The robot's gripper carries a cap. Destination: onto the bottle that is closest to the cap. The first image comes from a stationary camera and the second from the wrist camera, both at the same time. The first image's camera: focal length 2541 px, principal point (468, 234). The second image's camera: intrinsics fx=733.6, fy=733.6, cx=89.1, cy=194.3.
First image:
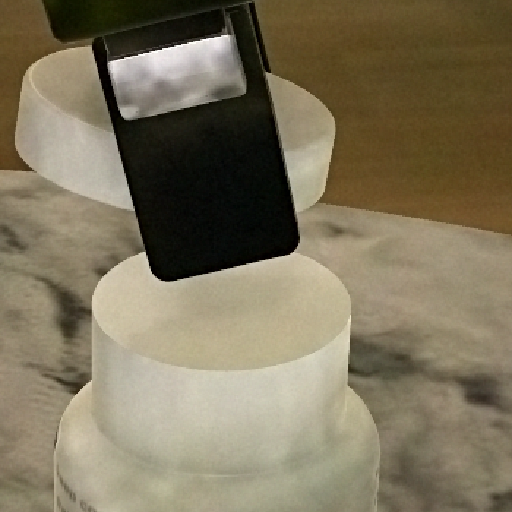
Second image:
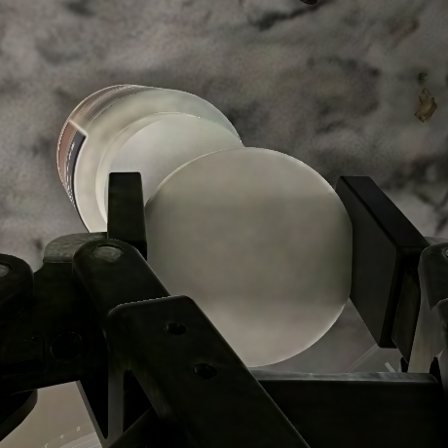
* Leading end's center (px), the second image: (237, 252)
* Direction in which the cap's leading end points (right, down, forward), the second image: [0.01, -0.03, 1.00]
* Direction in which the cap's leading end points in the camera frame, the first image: [-0.19, 0.92, 0.35]
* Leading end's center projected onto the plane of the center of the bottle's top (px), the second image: (204, 226)
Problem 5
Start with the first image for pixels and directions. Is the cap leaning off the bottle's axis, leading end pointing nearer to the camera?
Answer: Yes
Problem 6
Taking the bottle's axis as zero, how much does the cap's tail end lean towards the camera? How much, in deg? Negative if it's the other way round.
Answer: -7
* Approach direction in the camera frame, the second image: [-0.11, -0.17, 0.98]
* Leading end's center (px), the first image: (171, 162)
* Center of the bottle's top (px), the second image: (182, 195)
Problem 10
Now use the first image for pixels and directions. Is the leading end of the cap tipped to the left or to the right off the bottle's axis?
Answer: Left
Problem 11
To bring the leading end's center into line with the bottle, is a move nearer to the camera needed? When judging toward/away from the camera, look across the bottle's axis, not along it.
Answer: No
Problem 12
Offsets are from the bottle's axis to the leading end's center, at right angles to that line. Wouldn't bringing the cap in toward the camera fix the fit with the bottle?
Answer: No
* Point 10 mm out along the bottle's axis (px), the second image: (191, 202)
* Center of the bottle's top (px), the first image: (222, 301)
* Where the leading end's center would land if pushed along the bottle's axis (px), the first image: (168, 321)
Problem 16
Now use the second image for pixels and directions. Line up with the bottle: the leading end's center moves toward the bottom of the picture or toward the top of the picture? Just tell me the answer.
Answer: Up
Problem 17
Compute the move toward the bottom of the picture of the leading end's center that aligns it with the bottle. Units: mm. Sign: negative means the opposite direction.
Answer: -8
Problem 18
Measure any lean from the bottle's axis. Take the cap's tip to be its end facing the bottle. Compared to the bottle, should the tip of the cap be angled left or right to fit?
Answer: Left.
